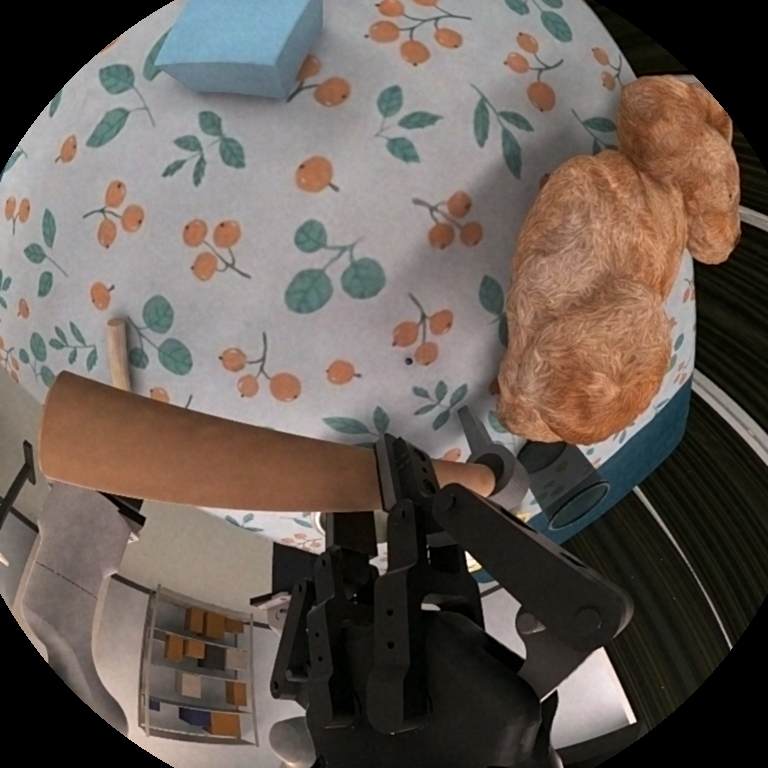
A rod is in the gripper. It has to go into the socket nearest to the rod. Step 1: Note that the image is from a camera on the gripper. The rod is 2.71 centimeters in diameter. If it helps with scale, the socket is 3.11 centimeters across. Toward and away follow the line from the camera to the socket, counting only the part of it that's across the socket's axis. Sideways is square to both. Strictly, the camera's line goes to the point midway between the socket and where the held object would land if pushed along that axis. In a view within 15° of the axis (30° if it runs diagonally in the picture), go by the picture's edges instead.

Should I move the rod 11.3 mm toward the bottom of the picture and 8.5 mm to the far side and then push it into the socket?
Not yet. That move goes the wrong way. Tilt the rod's rear end 13° toward the top of the picture and 16° to the far side, pivoting on its leading end. Shift the rod 11.3 mm toward the top of the picture and 8.5 mm to the far side. Then guide it straight in.

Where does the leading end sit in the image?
(479, 481)

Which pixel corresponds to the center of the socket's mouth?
(487, 470)

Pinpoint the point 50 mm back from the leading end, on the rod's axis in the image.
(450, 482)

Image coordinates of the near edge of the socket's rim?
(499, 480)

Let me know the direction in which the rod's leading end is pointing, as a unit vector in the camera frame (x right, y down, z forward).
[0.64, 0.27, 0.72]

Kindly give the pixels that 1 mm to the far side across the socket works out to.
1.0

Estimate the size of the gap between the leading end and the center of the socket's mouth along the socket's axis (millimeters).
10.6 mm

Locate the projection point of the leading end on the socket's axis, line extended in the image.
(481, 465)

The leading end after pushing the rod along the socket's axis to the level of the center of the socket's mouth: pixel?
(484, 486)
